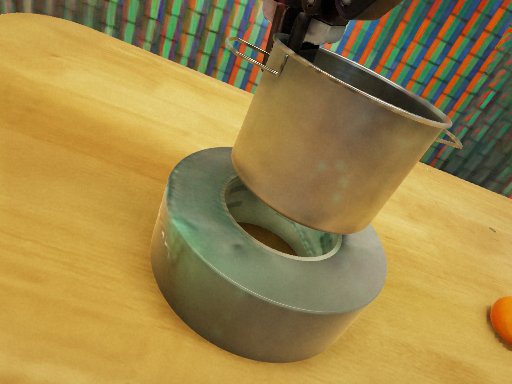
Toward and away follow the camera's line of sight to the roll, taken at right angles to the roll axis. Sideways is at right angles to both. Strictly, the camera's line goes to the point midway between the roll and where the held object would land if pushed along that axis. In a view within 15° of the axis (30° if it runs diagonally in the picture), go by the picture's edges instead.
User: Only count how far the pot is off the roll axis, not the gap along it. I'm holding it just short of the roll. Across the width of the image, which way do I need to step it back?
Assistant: To the left.
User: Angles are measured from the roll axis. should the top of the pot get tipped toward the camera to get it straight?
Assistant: yes
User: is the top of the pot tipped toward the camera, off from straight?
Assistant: no
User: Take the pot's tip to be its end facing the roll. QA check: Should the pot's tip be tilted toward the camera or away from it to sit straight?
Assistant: The tip should be tilted 1.8° away from the camera.
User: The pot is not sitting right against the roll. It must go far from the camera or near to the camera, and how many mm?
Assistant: Near to the camera, by 6.7 mm.
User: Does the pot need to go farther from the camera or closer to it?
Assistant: Closer to the camera, by 6.7 mm.
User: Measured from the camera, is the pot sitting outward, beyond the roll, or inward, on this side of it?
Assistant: Outward
